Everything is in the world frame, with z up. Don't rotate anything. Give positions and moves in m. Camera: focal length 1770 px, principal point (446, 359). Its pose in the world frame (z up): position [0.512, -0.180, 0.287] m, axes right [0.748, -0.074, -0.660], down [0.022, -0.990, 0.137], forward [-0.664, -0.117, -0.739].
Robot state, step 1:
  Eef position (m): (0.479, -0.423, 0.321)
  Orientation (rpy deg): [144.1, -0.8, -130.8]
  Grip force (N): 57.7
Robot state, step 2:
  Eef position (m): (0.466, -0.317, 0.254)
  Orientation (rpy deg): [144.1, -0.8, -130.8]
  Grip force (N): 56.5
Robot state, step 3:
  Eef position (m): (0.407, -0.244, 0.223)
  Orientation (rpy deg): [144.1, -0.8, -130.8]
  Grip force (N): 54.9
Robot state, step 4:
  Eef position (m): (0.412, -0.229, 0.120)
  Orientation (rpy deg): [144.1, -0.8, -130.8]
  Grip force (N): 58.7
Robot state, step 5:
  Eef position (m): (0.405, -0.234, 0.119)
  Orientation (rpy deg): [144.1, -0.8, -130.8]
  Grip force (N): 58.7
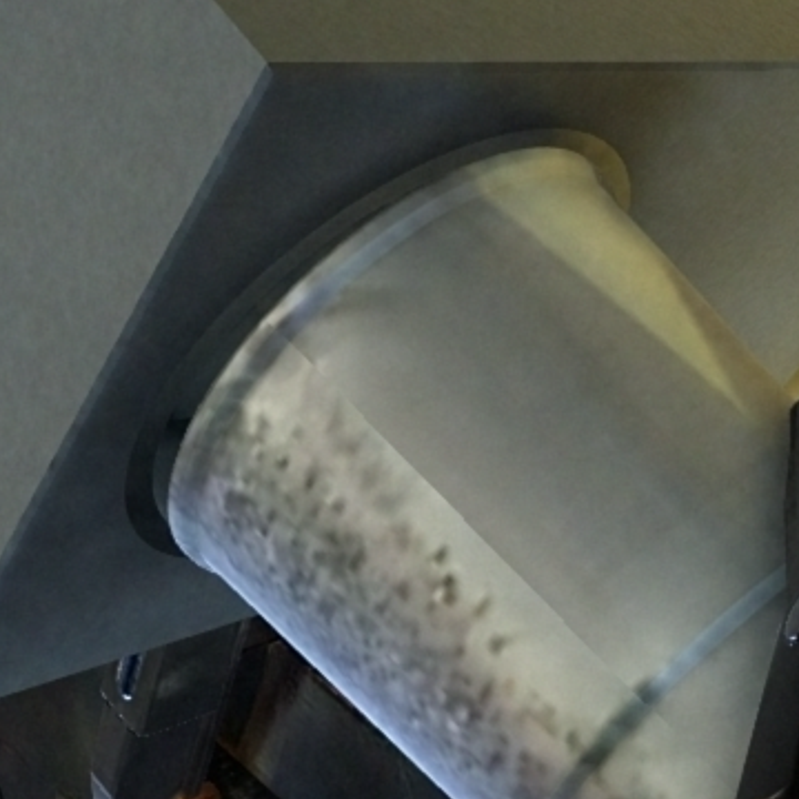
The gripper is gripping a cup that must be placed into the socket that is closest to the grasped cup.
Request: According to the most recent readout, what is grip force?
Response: 58.7 N
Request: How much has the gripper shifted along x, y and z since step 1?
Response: (-0.074, 0.189, -0.202)
